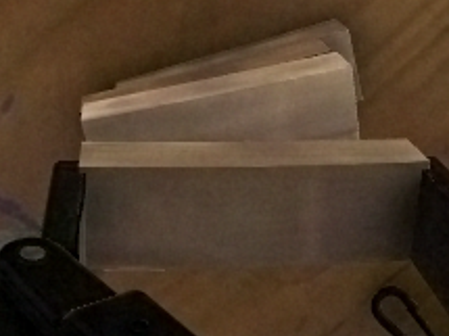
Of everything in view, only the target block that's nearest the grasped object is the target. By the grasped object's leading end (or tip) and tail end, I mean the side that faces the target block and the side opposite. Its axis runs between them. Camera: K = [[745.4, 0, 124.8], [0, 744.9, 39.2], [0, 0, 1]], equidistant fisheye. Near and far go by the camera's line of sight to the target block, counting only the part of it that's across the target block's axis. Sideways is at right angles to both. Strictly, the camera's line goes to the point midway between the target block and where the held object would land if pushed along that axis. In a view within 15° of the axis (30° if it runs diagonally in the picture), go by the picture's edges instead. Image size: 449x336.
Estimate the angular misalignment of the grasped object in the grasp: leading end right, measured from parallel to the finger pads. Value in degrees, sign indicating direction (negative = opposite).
0.1
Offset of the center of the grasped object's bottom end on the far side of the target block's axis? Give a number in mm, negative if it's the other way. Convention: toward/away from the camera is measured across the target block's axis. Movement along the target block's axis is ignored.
-0.2
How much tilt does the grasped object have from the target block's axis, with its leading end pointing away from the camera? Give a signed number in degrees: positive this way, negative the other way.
1.6
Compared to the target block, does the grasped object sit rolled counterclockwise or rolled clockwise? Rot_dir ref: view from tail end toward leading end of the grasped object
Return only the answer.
Clockwise
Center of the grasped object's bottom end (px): [246, 191]
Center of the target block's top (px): [225, 135]
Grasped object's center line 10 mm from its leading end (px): [254, 209]
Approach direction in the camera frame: [-0.01, -0.25, 0.97]
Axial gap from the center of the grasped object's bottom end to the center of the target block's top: 35.4 mm
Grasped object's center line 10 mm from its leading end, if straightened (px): [254, 211]
